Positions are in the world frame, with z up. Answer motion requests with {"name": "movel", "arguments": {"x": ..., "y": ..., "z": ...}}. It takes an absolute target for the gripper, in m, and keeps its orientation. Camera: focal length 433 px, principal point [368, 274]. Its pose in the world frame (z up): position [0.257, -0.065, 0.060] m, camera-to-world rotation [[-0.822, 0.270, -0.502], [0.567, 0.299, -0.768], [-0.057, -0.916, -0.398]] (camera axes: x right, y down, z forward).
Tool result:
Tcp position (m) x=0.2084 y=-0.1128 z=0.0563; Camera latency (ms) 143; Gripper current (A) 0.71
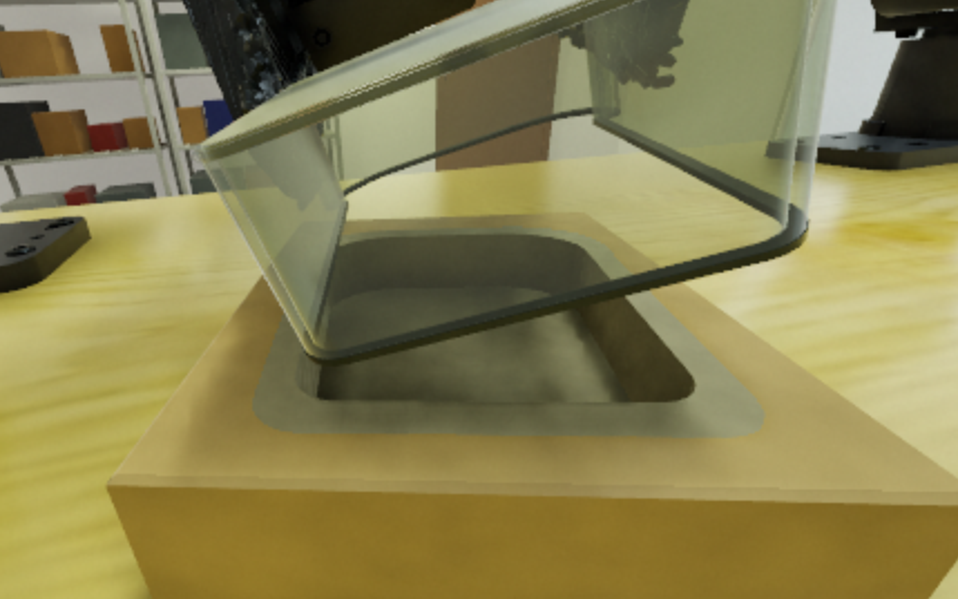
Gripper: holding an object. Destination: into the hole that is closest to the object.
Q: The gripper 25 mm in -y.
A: {"name": "movel", "arguments": {"x": 0.2084, "y": -0.1378, "z": 0.0563}}
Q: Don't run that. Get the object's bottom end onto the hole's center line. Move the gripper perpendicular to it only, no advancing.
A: {"name": "movel", "arguments": {"x": 0.2056, "y": -0.1187, "z": 0.0563}}
